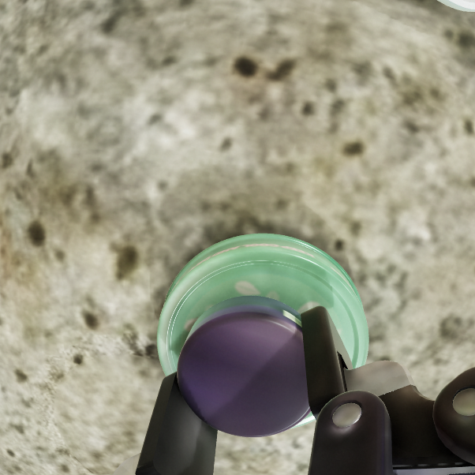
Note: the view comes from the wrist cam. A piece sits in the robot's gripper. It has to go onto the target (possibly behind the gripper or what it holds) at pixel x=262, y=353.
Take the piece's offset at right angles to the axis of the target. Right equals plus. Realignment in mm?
3.0 mm
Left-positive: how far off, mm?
3.0 mm
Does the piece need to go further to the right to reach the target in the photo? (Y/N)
Y
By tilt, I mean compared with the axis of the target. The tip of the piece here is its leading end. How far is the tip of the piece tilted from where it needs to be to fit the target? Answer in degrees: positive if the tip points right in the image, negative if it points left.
+2°
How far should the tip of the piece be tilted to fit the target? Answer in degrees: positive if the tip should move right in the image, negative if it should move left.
-2°
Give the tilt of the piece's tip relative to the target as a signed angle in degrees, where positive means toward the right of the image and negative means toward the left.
+2°
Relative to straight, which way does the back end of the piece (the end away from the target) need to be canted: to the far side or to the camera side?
Far side
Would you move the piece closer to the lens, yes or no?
No
